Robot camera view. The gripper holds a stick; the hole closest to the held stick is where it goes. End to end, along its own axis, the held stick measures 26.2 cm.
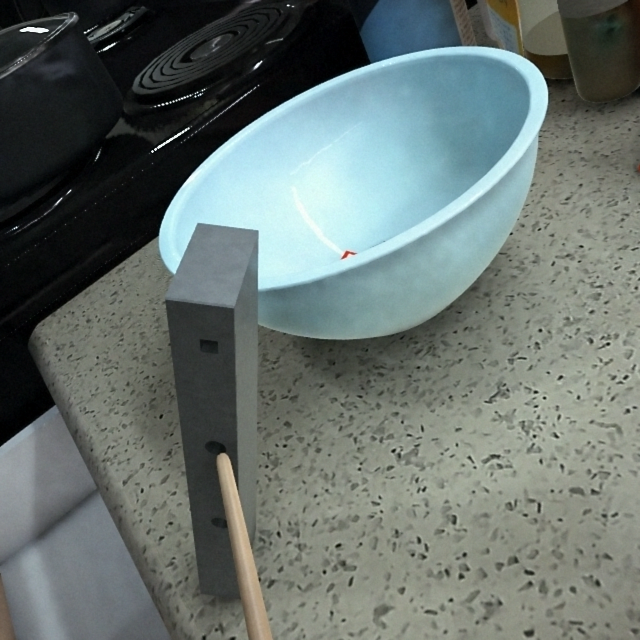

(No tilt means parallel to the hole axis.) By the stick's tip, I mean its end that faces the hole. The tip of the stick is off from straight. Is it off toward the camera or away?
toward
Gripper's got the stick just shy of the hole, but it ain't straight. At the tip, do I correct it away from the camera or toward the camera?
Away
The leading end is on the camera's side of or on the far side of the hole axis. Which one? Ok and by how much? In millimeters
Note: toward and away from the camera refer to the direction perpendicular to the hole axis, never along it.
camera's side, 4.7 mm
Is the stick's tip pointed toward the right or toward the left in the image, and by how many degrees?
Toward the left, 24°
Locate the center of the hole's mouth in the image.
[215, 448]
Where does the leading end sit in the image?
[221, 454]
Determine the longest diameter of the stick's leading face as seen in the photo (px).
13 px
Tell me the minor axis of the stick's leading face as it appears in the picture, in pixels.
6 px
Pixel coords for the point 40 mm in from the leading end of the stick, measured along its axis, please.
[253, 605]
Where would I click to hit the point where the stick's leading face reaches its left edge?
[215, 455]
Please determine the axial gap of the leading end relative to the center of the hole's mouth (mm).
4.7 mm
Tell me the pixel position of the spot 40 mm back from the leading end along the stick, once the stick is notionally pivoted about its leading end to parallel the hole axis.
[181, 602]
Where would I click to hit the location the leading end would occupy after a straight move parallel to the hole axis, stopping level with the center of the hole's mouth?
[225, 440]
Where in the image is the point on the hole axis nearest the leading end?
[211, 462]
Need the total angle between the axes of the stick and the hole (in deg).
24°
